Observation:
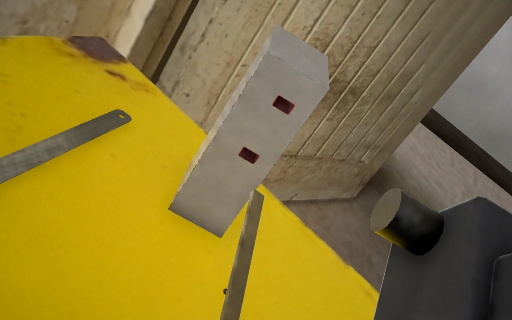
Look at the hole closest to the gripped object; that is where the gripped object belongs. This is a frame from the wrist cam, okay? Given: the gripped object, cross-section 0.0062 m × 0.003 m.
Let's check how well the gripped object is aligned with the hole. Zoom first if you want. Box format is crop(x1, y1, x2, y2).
crop(210, 130, 340, 260)
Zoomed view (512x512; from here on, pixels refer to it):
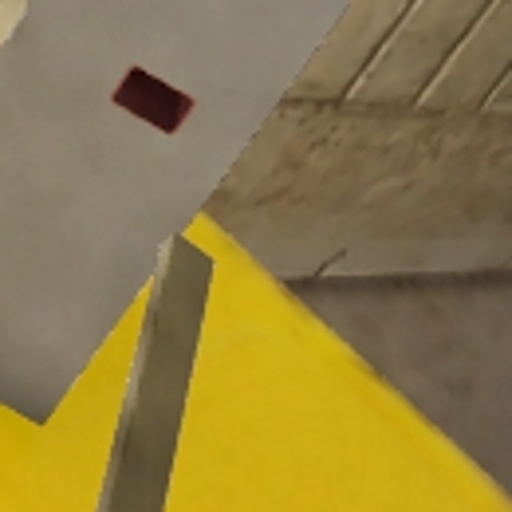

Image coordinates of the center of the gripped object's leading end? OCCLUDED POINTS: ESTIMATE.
(188, 251)

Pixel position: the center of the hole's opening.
(152, 100)

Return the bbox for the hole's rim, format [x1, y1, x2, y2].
[110, 65, 195, 135]

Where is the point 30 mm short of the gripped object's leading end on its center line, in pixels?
(149, 425)

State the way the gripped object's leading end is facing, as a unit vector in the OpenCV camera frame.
[0.14, -0.54, 0.83]

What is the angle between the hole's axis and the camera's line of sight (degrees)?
29°

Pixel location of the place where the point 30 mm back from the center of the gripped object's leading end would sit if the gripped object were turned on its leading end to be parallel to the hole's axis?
(156, 408)

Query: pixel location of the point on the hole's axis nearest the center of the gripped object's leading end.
(115, 240)

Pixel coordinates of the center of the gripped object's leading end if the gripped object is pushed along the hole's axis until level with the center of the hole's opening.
(217, 110)

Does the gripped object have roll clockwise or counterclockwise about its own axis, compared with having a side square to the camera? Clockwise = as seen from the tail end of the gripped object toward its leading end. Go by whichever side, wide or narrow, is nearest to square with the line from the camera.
Clockwise

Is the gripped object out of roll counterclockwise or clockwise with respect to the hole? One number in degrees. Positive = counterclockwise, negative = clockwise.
-9

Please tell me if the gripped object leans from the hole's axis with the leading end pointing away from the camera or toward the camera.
Toward

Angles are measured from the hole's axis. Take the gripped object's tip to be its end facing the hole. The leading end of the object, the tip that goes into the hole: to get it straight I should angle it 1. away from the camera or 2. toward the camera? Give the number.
1

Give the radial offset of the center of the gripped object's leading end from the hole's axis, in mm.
8.6 mm
